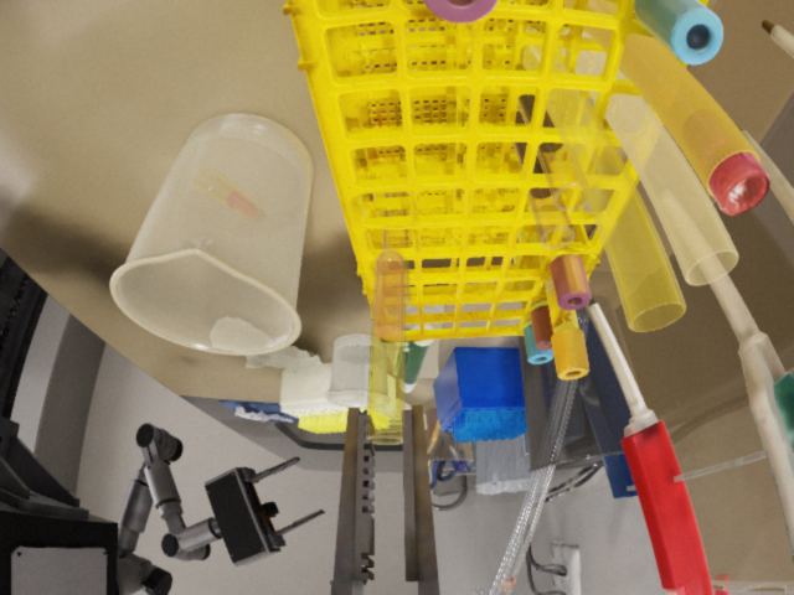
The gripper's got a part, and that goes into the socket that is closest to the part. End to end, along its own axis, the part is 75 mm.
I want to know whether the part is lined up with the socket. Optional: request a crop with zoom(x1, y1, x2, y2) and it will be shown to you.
zoom(260, 180, 440, 360)
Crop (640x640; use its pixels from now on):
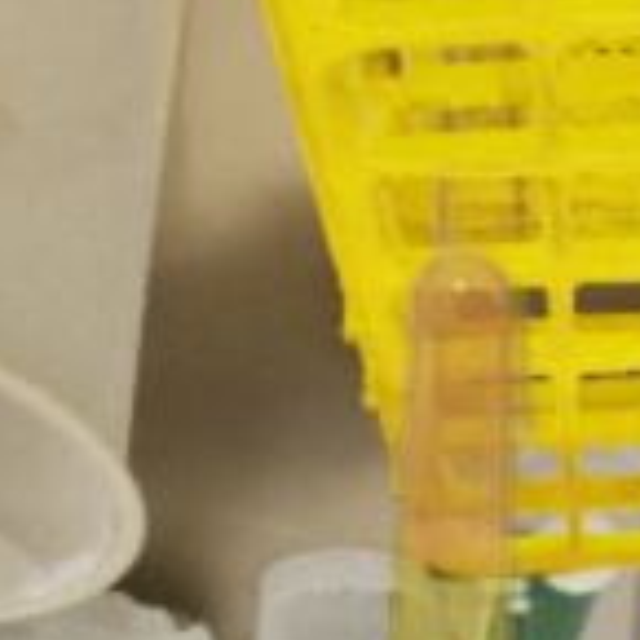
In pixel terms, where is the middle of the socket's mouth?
[466, 229]
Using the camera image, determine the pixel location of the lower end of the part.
[464, 255]
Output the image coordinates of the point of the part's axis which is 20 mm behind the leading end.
[459, 404]
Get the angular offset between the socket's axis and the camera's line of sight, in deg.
52.2
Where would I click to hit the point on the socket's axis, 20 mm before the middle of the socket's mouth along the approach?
[465, 381]
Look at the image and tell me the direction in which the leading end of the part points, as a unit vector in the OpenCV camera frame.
[0.02, -0.85, 0.53]
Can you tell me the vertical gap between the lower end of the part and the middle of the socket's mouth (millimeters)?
1.6
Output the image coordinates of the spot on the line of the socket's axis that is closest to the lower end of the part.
[466, 241]
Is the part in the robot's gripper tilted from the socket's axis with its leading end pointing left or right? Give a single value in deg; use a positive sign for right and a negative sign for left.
1.3
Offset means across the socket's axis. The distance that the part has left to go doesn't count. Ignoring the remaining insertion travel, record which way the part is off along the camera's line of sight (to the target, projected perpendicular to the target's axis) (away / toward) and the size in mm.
Away, 2.7 mm
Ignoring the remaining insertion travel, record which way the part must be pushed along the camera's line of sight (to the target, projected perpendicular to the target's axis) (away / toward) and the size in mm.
Toward, 2.7 mm
